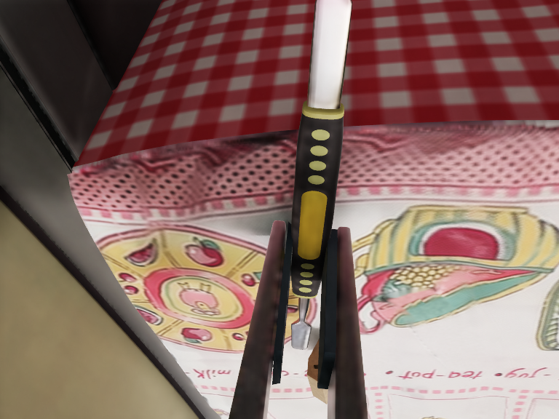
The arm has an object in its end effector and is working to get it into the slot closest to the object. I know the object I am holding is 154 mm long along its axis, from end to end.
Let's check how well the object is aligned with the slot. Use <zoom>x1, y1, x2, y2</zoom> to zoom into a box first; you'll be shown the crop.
<zoom>240, 300, 340, 400</zoom>
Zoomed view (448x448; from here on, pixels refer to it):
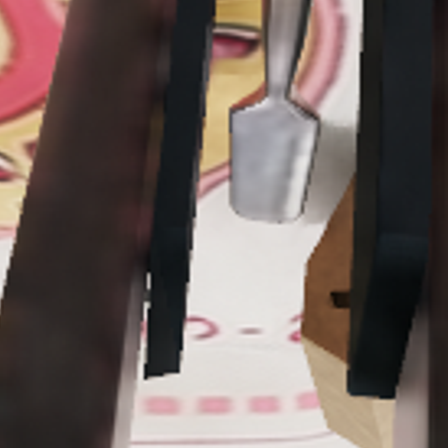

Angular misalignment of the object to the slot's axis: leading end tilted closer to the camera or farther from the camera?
farther

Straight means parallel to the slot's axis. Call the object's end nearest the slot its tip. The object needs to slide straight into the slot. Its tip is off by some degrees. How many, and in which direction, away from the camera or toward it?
3 degrees, away from the camera.

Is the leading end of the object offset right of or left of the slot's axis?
left

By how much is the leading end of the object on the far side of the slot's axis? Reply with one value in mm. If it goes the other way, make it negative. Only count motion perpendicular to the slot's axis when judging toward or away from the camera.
5.1

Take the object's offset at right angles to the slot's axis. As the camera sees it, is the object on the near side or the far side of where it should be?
the far side

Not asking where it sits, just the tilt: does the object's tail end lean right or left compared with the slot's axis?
right

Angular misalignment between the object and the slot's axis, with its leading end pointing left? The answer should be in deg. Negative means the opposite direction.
10
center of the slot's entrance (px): (368, 300)
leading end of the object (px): (265, 221)
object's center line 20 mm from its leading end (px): (275, 120)
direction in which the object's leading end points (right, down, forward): [-0.02, 0.68, 0.73]
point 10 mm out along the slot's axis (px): (357, 254)
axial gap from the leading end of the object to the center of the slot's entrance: 11.6 mm
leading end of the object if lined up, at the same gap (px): (355, 247)
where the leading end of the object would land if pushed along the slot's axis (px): (281, 275)
